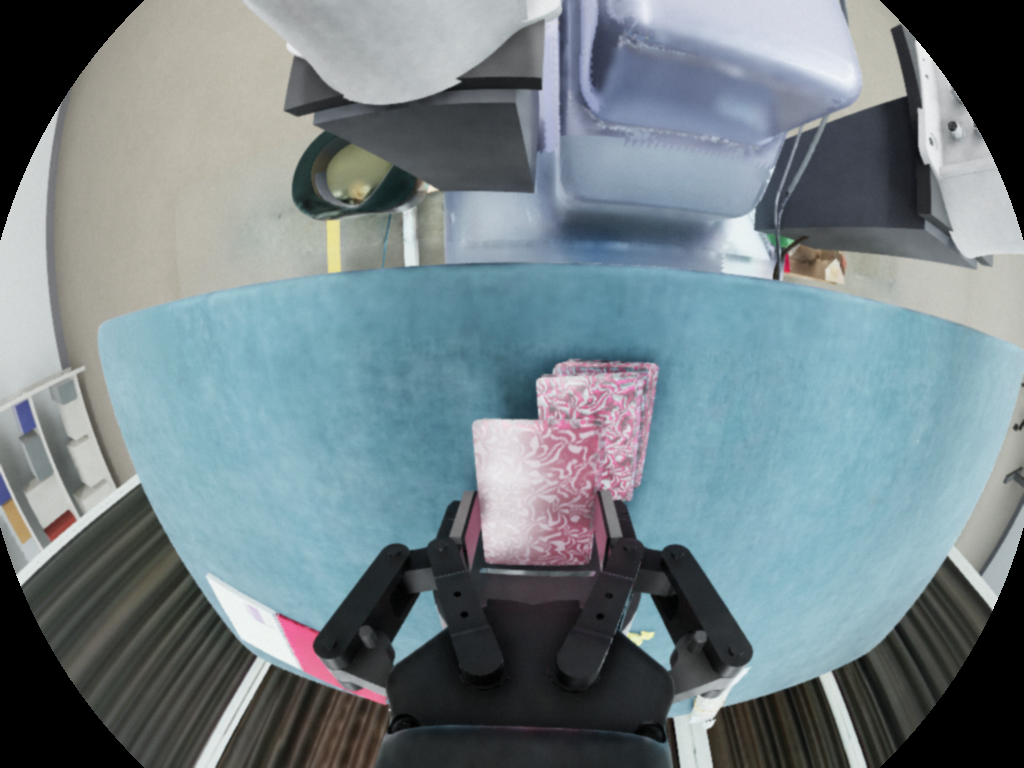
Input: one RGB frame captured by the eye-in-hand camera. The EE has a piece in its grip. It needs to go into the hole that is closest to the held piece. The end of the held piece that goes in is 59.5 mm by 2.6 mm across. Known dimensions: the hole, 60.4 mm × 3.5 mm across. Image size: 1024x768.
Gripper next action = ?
Move the piece 4 mm to the near side. Then push it straight in.
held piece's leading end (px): [538, 565]
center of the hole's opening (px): [537, 573]
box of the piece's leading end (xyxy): [487, 561, 587, 566]
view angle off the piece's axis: 43.7°
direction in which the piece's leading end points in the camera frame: [0.02, 0.95, 0.31]
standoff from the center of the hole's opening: 3 mm
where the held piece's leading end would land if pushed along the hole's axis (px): [537, 568]
